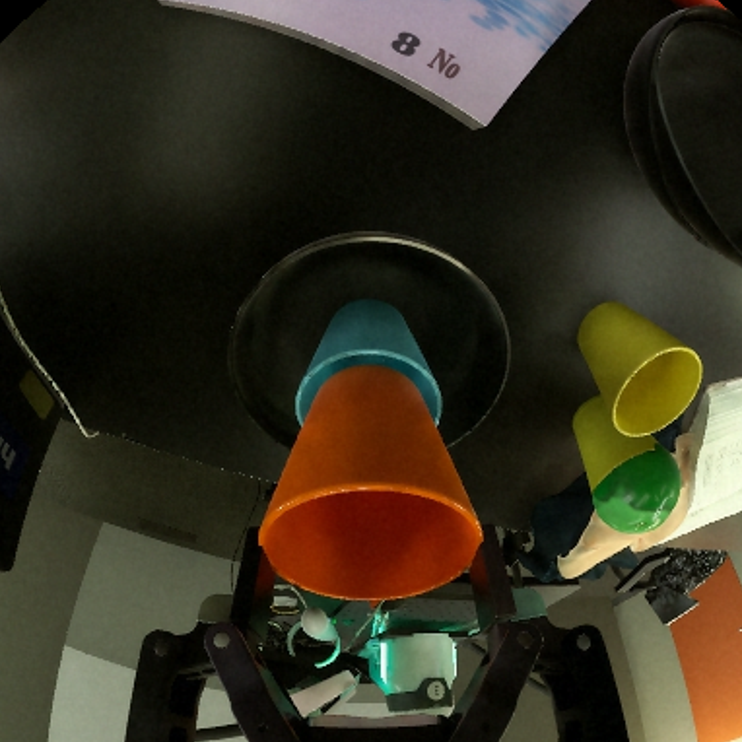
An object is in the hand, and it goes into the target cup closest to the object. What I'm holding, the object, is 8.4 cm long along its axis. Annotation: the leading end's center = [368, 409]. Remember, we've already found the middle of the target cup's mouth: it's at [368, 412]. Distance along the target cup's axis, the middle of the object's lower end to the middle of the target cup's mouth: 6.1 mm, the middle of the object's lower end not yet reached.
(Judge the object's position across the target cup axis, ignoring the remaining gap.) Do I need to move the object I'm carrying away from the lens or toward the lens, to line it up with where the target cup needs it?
I need to move it away from the lens.

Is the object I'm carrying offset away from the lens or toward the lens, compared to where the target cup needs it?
It's offset toward the lens.

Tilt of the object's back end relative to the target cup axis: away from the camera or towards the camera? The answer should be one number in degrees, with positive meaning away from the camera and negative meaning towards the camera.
-4

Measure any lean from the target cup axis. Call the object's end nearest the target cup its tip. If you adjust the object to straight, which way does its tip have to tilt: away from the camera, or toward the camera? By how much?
Toward the camera, 4 degrees

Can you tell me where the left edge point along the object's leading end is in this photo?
[314, 410]

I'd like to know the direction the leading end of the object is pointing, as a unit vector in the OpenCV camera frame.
[-0.04, -0.64, 0.77]

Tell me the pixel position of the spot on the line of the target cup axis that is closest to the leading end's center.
[368, 420]

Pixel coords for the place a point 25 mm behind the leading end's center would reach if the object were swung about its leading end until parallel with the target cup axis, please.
[369, 446]

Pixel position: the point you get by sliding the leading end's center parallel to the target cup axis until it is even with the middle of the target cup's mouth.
[368, 401]
